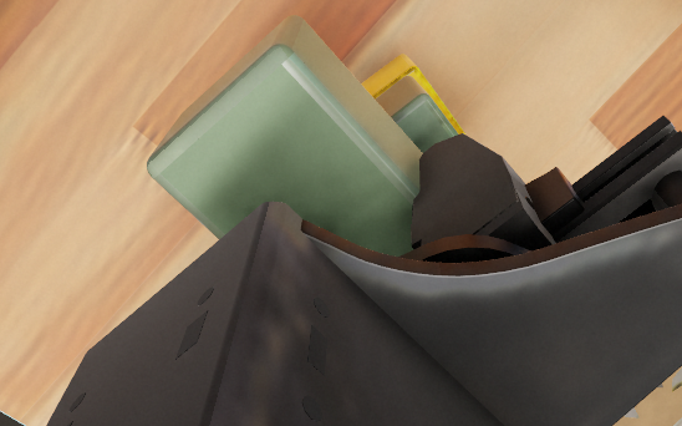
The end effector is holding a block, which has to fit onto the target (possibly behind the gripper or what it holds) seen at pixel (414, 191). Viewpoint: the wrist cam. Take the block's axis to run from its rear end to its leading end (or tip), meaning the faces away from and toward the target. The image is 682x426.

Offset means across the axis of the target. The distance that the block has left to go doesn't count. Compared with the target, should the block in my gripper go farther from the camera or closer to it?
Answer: It should go closer to the camera.
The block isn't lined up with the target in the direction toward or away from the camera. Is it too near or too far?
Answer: Too far
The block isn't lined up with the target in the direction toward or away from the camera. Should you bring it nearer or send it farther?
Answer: Nearer
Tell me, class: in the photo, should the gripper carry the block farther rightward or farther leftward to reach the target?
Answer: It should carry it farther rightward.
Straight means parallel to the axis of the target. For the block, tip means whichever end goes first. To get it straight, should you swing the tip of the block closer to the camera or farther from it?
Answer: farther
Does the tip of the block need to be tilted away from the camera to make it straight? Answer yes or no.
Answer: yes
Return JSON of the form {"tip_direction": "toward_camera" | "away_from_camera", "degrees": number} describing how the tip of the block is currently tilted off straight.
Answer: {"tip_direction": "toward_camera", "degrees": 4}
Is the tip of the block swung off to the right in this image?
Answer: Yes.
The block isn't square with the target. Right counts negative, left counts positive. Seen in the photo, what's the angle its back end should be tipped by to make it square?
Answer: -6°
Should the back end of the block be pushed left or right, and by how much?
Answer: Right, 6°
